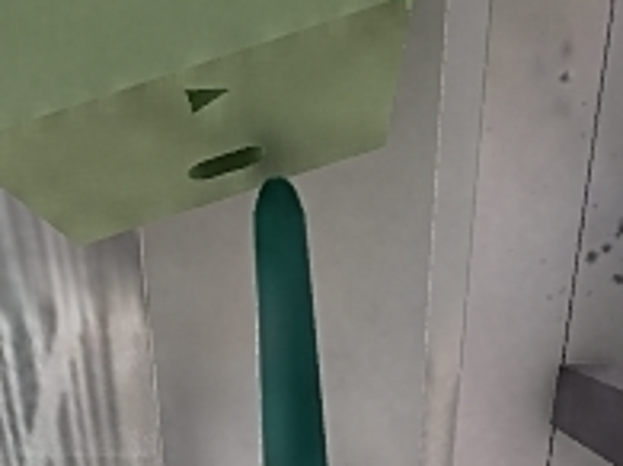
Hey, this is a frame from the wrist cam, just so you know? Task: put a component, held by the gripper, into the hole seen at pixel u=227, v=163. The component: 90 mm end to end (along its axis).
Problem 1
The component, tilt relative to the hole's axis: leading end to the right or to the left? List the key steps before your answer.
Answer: Leading end at x=277, y=180
20 mm back along its center line: x=290, y=387
If it were straight, that would be at x=336, y=379
The difference has a component of 45.9 px to the left
At about 9.31 px/mm, that's 45.9 / 9.31 = 4.9 mm
Its back end leans asin(4.9 / 20) = 14° that way, so its leading end points to the right
Answer: right
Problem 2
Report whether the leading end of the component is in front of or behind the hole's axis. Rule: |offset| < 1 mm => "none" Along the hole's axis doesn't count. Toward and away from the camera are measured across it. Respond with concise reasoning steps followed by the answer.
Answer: Leading end at x=277, y=180, hole at x=227, y=163
Gap along the axis ≈ 1.7 mm
Pushed straight in, it lands at x=271, y=162
Its miss has a component of 13.0 px away from the viewer
Scale that way ≈ 3.78 px/mm
Offset = 13.0 / 3.78 = 3.4 mm
Answer: behind
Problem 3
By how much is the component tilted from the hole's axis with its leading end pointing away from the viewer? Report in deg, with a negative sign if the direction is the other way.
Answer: +1
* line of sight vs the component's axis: 73°
